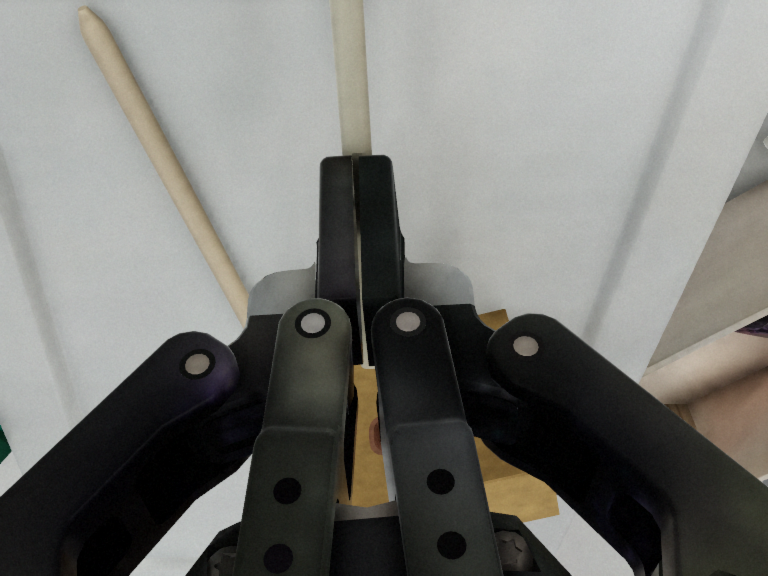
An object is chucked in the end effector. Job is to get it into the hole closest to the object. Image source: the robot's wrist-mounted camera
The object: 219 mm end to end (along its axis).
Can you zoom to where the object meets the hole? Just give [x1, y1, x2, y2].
[280, 330, 470, 520]
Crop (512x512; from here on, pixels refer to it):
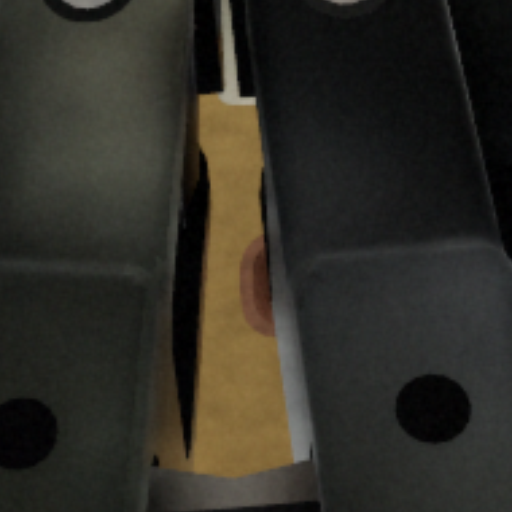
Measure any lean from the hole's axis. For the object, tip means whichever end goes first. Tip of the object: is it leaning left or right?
Left.
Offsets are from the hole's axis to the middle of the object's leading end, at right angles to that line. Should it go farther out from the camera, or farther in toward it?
Farther in toward the camera, 7.5 mm.
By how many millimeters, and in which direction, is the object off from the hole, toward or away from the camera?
7.5 mm away from the camera
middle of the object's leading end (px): (247, 81)
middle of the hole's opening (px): (303, 277)
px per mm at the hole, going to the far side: 8.3
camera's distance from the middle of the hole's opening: 23.1 cm
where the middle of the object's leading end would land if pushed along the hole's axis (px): (299, 213)
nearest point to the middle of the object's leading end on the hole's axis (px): (250, 146)
